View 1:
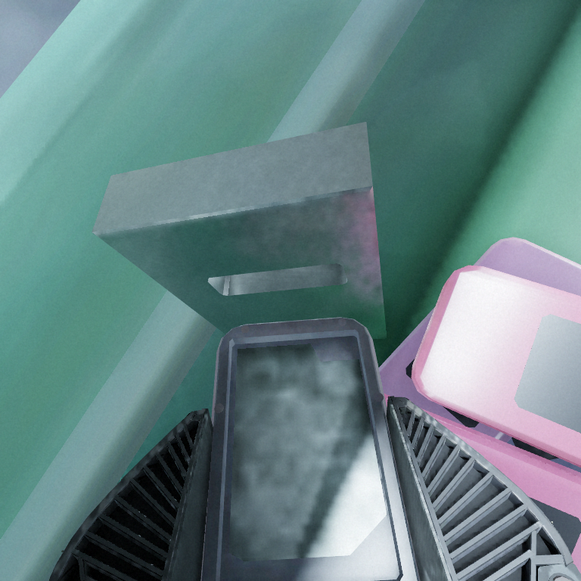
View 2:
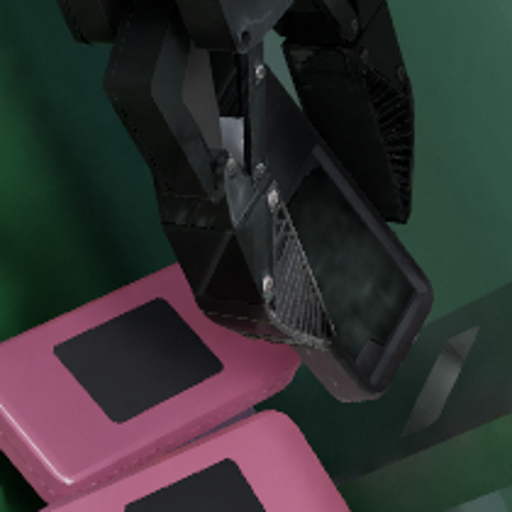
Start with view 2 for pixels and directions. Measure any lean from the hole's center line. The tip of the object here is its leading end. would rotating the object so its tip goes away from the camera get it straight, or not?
no
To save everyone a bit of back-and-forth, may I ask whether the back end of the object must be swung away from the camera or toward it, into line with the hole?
Away
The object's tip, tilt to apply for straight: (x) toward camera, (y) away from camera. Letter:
x
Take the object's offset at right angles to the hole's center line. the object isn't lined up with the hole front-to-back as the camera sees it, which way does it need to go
back, away from the camera
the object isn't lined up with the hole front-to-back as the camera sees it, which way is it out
forward, toward the camera
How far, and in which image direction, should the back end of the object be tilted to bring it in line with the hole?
1.9° to the left
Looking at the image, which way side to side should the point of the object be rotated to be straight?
Right
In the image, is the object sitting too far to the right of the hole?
No
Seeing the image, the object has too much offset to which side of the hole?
The left
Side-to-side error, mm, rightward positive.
-6 mm
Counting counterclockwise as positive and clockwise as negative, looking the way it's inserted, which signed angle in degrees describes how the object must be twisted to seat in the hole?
12.0°
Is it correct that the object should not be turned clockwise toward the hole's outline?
Yes
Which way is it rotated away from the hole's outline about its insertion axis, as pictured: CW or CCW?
CW
